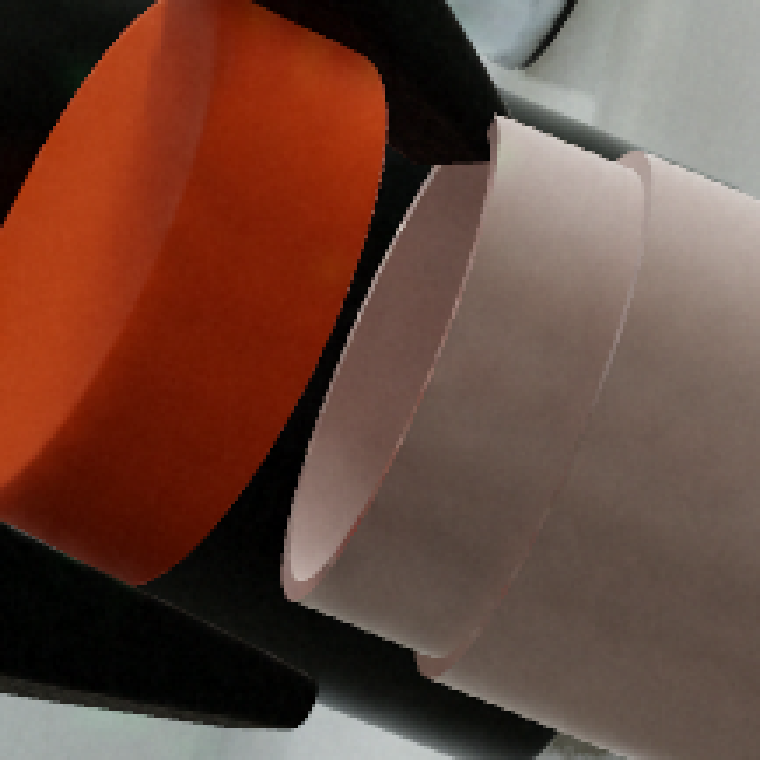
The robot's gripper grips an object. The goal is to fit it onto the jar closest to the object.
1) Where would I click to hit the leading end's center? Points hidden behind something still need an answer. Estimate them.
(239,320)
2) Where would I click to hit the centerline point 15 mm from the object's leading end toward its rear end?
(100,255)
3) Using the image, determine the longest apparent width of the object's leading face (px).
584 px
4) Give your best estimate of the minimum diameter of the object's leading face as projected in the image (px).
174 px
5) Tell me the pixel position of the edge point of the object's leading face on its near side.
(321,357)
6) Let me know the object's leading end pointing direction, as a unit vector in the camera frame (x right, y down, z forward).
[0.86, 0.40, 0.30]
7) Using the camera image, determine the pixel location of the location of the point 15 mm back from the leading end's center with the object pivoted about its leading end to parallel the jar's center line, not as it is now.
(92,260)
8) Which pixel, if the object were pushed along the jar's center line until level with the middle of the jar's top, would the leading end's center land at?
(395,384)
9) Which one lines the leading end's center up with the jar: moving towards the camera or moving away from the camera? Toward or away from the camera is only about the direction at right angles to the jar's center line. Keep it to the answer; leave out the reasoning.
away
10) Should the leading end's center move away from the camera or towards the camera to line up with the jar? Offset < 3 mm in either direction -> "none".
away
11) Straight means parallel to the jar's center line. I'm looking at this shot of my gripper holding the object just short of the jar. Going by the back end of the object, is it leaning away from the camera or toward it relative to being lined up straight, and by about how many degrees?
Toward the camera, 8°
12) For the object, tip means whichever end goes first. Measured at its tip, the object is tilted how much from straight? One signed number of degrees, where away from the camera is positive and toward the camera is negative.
+8°
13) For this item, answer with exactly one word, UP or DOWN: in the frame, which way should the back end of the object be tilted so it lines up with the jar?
DOWN
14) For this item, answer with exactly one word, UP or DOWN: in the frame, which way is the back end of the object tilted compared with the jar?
UP
